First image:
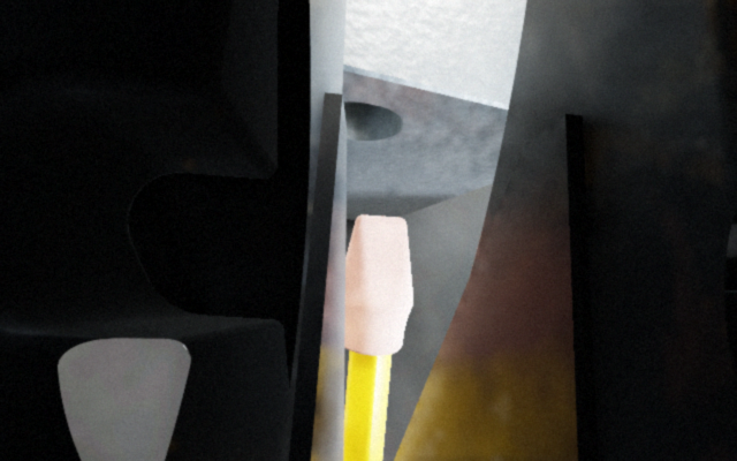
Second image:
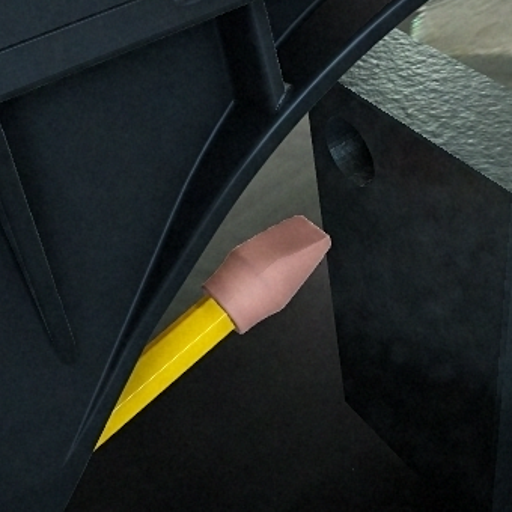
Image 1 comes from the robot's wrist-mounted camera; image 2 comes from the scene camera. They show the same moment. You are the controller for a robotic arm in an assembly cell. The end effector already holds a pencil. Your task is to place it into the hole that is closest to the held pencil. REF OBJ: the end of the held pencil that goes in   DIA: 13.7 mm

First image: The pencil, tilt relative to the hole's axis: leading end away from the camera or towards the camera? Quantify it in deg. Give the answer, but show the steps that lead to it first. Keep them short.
If it were straight, the pencil would be seen about 80° from end-on
It's seen about 92° from end-on
Its back end leans 92 - 80 = 12° away from the camera, so its leading end points towards the camera
So: towards, 12°
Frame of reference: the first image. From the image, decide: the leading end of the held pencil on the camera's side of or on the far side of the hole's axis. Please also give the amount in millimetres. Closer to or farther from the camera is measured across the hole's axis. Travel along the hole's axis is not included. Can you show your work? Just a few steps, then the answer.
The first image: leading end at (381, 216), hole at (358, 123)
The second image: leading end at (317, 227), hole at (349, 151)
Let g be the gap along the axis, d the offset away from the first image's camera, and s the offset to the right in the first image
s ≈ 4.9 mm
In the first image it looks 15.4 mm out along the axis: 0.92 g + 0.4 d - 0.02 s = 15.4
In the second image it looks 9.1 mm across the axis (down is positive): 0.9 d + 0.44 s = 9.1
Solving: g = 13.5 mm, d = 7.7 mm
So: far side, 7.7 mm
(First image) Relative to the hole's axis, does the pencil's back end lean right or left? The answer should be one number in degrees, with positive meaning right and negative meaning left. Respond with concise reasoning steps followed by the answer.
Leading end at (381, 216)
30 mm back along its center line: (368, 379)
If it were straight, that would be at (371, 394)
The difference has a component of 3.0 px left
At about 5.73 px/mm, that's 3.0 / 5.73 = 0.5 mm
Its back end leans asin(0.5 / 30) = 1° that way, so its leading end points right
So: -1
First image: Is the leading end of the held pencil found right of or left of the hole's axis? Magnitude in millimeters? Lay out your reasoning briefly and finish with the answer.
Leading end at (381, 216), hole at (358, 123)
Gap along the axis ≈ 13.5 mm
Pushed straight in, it lands at (385, 143)
Its miss has a component of 28.6 px right
Scale that way ≈ 5.83 px/mm
Offset = 28.6 / 5.83 = 4.9 mm
So: right, 4.9 mm
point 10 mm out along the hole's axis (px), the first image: (354, 184)
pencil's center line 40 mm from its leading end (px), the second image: (147, 374)
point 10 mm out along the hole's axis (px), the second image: (306, 176)
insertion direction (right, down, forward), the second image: [0.83, -0.47, 0.30]
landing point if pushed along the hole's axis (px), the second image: (375, 193)
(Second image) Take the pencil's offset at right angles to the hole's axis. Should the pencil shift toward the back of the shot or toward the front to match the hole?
Toward the back
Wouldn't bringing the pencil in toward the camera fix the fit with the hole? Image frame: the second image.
No
